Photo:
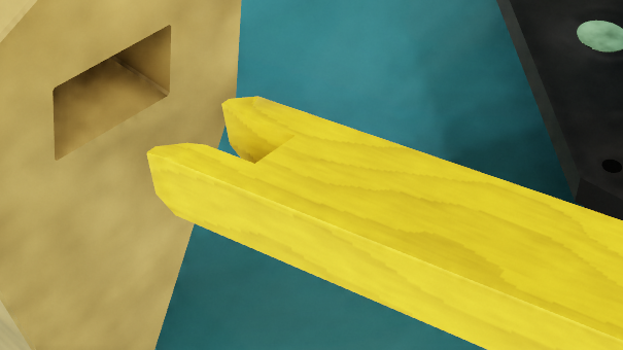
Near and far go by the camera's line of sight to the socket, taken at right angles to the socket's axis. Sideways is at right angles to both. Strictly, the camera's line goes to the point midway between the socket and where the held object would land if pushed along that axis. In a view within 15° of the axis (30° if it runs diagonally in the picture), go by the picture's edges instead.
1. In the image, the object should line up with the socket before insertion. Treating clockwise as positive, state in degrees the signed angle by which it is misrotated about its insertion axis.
-2°
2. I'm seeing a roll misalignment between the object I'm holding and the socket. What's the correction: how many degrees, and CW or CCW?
2° CW
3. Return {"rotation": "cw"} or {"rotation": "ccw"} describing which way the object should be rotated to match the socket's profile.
{"rotation": "cw"}
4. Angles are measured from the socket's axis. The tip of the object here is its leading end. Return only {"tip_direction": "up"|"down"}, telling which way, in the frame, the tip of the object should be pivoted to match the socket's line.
{"tip_direction": "up"}
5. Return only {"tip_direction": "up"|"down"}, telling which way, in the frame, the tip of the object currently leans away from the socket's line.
{"tip_direction": "down"}
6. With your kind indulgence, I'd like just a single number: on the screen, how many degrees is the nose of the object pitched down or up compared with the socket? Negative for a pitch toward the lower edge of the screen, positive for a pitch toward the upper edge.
-9°
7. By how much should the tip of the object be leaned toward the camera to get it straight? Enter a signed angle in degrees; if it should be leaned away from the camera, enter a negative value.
12°
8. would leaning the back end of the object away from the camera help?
yes
